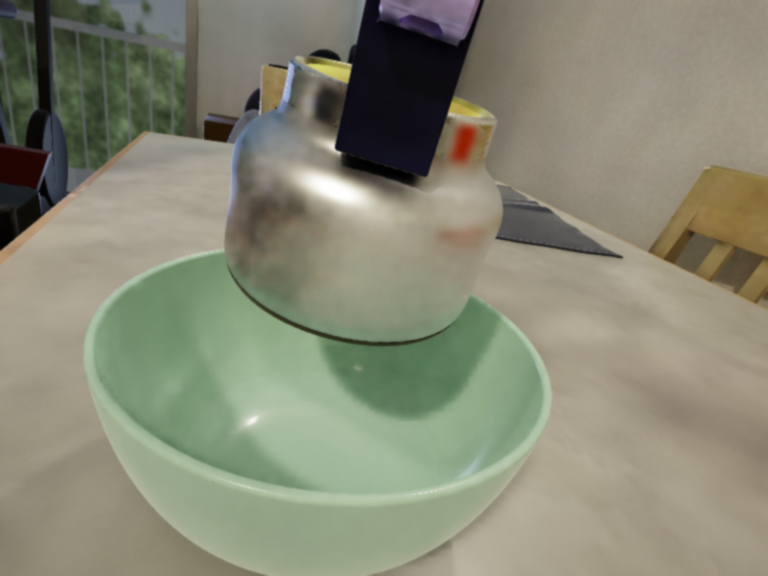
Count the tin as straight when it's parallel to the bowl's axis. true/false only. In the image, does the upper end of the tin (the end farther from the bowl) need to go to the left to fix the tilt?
true

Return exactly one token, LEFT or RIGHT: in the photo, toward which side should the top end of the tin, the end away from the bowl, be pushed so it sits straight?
LEFT

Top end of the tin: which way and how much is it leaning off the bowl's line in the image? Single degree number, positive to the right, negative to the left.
5°

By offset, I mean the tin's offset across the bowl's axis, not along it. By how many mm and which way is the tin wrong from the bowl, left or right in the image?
1 mm right

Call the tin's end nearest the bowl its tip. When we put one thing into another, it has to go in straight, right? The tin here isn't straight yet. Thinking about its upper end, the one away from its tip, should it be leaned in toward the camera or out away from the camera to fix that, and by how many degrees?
Out away from the camera, 6 degrees.

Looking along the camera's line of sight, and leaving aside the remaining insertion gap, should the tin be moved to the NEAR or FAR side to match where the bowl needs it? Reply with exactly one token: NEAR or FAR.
NEAR
